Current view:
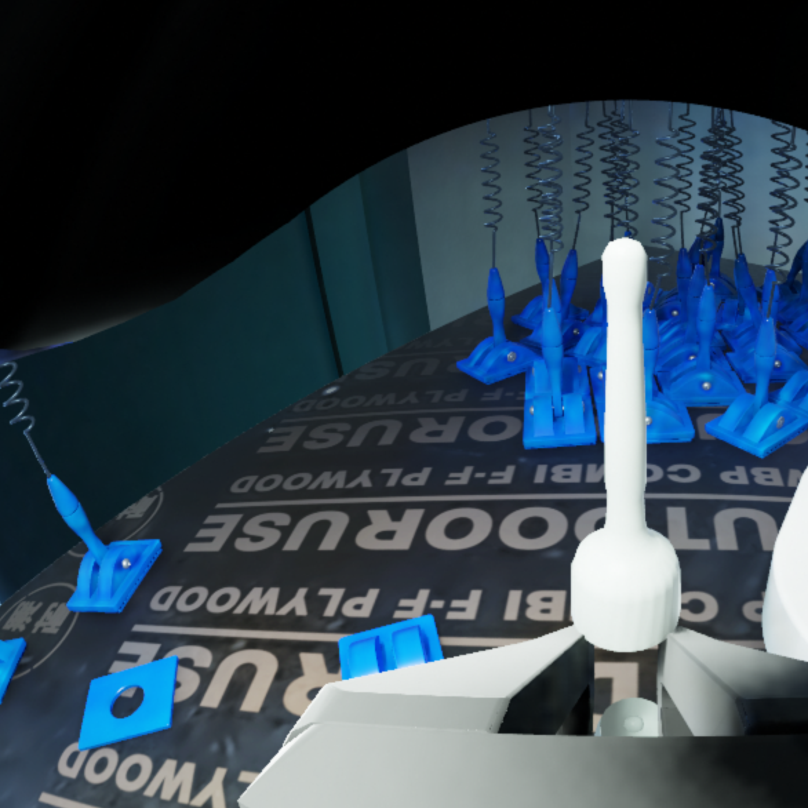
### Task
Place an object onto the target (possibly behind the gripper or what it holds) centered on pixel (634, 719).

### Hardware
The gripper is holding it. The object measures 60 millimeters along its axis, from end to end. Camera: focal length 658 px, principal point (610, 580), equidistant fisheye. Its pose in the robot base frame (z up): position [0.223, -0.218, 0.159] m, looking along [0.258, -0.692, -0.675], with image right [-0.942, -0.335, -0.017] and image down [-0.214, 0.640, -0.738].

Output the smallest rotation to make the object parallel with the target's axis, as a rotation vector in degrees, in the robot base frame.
[0, 0, 0]
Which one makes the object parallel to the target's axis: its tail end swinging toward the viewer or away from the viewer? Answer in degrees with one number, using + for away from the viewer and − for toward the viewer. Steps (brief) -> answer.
If it were straight, the object would be seen about 45° from end-on
It's seen about 45° from end-on
Its tail end leans 45 - 45 = 0°
Answer: 0
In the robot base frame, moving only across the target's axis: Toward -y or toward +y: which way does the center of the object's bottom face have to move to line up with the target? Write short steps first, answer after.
Move to the right ≈ 1.7 mm, along [-0.95, -0.31, 0.00]
Move away from the viewer ≈ -2.0 mm, along [0.31, -0.95, 0.00]
y: 1.7 × -0.31 + -2.0 × -0.95 = 1.4 mm
Answer: +y
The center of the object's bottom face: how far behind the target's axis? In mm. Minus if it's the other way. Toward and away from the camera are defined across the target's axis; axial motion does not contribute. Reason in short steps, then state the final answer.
Leading end at (625, 612), target at (634, 719)
Gap along the axis ≈ 28.0 mm
Pushed straight on, it lands at (625, 711)
Its miss has a component of 8.3 px away from the viewer
Scale that way ≈ 4.09 px/mm
Offset = 8.3 / 4.09 = 2.0 mm
Answer: 2.0
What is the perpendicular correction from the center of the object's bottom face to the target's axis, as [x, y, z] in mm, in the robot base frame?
[-2.2, 1.4, 0.0]
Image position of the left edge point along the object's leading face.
(571, 611)
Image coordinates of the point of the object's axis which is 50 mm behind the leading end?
(625, 321)
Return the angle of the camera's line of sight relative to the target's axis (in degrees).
35°
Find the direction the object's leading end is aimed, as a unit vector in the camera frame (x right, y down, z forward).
[0.01, 0.74, 0.68]
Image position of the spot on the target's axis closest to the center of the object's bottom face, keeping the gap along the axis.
(635, 620)
